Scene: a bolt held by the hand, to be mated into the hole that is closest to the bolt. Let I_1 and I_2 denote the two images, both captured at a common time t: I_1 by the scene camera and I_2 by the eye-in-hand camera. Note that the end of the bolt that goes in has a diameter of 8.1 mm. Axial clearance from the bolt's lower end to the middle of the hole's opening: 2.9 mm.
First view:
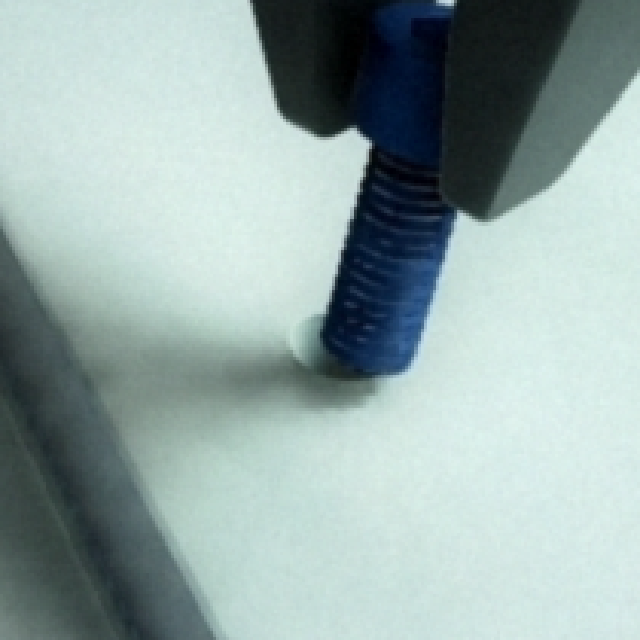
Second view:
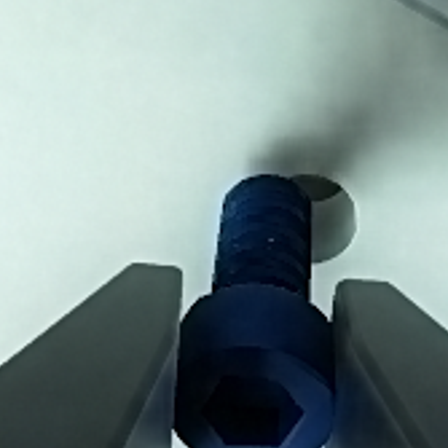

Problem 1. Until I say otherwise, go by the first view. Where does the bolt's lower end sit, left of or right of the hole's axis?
Right
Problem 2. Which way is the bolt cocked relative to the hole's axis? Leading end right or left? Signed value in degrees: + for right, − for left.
-4
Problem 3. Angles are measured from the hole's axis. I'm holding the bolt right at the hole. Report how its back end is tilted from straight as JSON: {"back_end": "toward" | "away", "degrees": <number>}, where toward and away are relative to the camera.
{"back_end": "away", "degrees": 7}
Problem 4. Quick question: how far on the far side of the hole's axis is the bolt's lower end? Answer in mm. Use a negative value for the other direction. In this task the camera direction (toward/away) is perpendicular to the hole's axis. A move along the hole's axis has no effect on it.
-3.9
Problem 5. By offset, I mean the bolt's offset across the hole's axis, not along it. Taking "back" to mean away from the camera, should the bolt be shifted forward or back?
back
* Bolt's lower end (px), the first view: (366, 350)
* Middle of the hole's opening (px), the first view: (342, 344)
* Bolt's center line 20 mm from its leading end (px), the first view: (426, 135)
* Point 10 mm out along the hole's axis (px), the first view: (360, 249)
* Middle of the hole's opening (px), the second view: (307, 220)
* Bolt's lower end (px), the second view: (267, 208)
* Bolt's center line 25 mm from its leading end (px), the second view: (253, 384)
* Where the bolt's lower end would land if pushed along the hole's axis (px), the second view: (268, 195)
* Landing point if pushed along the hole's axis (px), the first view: (360, 376)
